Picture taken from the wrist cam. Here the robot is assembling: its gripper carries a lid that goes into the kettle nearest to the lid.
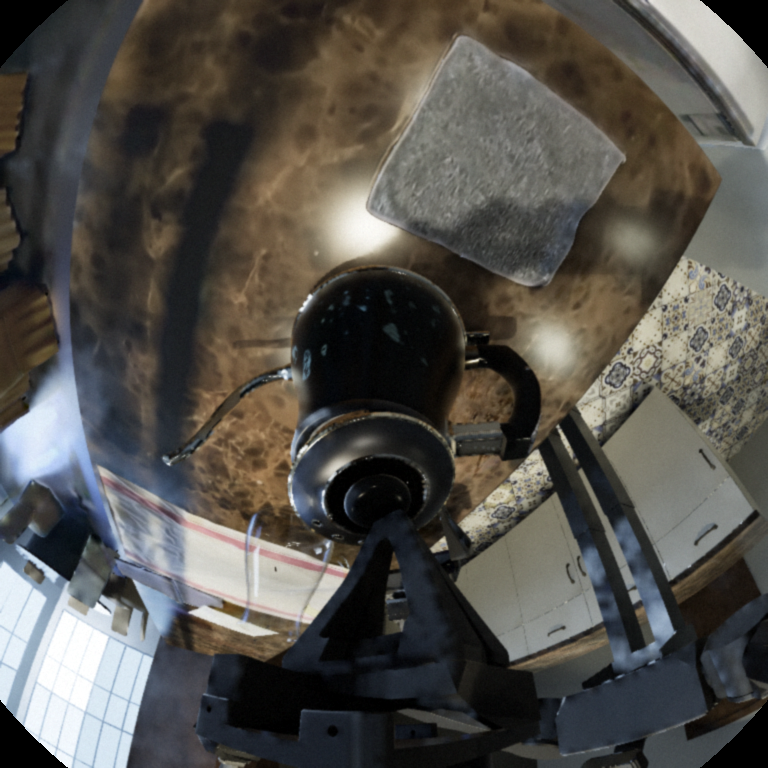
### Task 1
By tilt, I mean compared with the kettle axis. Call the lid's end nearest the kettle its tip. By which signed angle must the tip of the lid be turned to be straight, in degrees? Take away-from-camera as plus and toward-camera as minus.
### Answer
-11.6°

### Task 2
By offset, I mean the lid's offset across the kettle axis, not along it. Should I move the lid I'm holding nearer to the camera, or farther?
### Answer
I should move it farther.

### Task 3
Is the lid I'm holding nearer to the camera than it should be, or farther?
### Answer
It's nearer than it should be.

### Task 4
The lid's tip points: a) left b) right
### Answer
a

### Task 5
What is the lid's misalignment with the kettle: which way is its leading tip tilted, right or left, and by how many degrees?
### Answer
Left, 10.9 degrees

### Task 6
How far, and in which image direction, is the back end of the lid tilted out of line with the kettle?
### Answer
10.9° to the right
